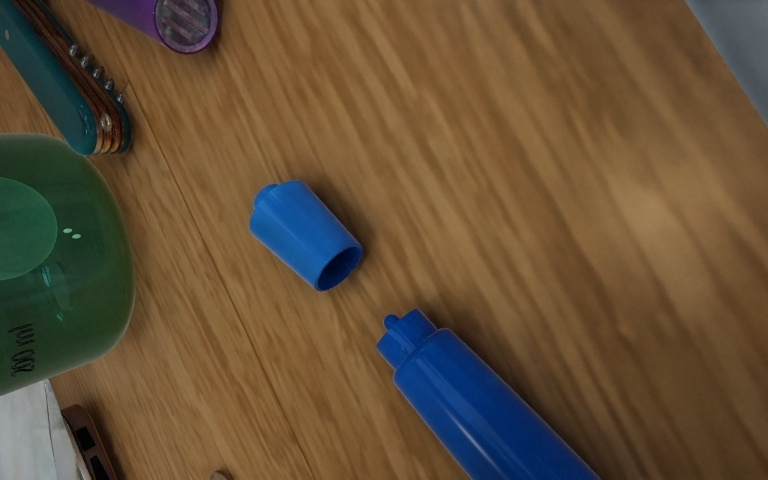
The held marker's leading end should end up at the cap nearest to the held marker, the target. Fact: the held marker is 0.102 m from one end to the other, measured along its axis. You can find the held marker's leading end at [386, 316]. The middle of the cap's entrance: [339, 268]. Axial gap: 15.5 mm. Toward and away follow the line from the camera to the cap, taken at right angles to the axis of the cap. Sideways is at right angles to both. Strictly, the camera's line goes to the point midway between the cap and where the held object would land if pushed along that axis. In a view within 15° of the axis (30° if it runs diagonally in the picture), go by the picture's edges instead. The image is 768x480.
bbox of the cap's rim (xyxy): [317, 246, 360, 290]
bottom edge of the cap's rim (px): [319, 289]
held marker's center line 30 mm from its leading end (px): [488, 428]
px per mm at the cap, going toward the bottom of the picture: 4.4
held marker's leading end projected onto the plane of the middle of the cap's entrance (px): [338, 269]
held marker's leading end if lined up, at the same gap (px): [387, 315]
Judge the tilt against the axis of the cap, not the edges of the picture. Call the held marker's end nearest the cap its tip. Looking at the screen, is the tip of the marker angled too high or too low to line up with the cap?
Too high
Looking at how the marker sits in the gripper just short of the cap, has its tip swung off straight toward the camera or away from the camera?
Its tip has swung 2.5° toward the camera.
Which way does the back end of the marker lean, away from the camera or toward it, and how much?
Away from the camera, 2.5 degrees.
